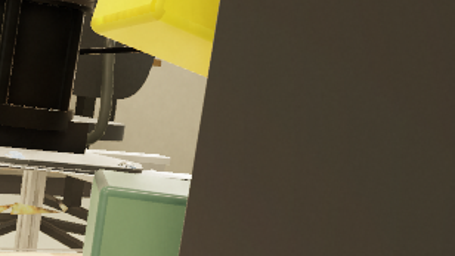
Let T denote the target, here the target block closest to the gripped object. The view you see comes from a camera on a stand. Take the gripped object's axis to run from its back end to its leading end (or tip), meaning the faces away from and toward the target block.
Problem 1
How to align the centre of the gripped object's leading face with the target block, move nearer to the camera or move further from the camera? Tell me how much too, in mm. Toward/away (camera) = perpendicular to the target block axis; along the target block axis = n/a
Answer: Hard to tell from this view: somewhere between 8.0 mm nearer and 3.0 mm further. A closer look or another angle would help.
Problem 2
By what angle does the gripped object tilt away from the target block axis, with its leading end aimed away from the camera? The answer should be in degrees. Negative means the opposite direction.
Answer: -9.8
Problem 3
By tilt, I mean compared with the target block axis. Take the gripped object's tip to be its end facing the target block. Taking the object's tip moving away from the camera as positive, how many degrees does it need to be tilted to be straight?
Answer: 9.8°
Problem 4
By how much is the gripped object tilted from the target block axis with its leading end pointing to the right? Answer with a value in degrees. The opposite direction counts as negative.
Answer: -9.6
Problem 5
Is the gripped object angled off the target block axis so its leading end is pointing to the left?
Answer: Yes
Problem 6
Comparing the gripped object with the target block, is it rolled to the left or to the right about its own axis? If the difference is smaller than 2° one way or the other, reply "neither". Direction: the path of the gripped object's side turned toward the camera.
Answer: Right
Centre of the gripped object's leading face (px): [264, 84]
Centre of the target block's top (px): [176, 186]
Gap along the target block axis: 20.2 mm
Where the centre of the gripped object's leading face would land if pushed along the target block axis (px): [244, 196]
